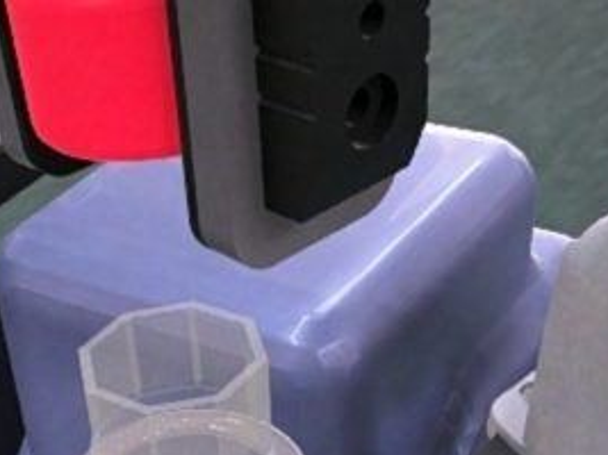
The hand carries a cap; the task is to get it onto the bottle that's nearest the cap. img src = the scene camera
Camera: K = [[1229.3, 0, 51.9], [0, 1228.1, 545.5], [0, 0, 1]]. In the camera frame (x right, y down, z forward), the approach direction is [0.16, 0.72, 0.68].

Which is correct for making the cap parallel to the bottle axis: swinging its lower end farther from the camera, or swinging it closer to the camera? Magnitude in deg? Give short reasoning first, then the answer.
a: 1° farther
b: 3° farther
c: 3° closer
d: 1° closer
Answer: If it were straight, the cap would be seen about 66° from end-on
It's seen about 69° from end-on
Its tail end leans 69 - 66 = 3° farther from the camera, so its lower end points closer to the camera
Answer: b
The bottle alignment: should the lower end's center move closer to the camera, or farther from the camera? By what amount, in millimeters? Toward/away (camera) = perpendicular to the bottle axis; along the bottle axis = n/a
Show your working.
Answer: Lower end at (169, 106), bottle at (170, 354)
Gap along the axis ≈ 31.5 mm
Pushed straight on, it lands at (192, 351)
Its miss has a component of 0.2 px closer to the camera
Scale that way ≈ 4.65 px/mm
Offset = 0.2 / 4.65 = 0.0 mm
Answer: 0.0 mm
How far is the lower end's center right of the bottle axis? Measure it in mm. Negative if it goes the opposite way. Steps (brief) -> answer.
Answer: Lower end at (169, 106), bottle at (170, 354)
Gap along the axis ≈ 31.5 mm
Pushed straight on, it lands at (192, 351)
Its miss has a component of 22.5 px right
Scale that way ≈ 8.15 px/mm
Offset = 22.5 / 8.15 = 2.8 mm
Answer: 2.8
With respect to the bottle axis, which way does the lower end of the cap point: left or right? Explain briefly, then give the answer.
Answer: Lower end at (169, 106)
10 mm back along its center line: (156, 10)
If it were straight, that would be at (160, 11)
The difference has a component of 3.8 px left
At about 10.02 px/mm, that's 3.8 / 10.02 = 0.4 mm
Its tail end leans asin(0.4 / 10) = 2° that way, so its lower end points right
Answer: right
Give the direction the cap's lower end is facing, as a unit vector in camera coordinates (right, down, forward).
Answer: [0.19, 0.75, 0.63]
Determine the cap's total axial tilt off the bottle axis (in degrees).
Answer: 4°
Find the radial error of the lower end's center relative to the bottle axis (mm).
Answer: 2.8 mm
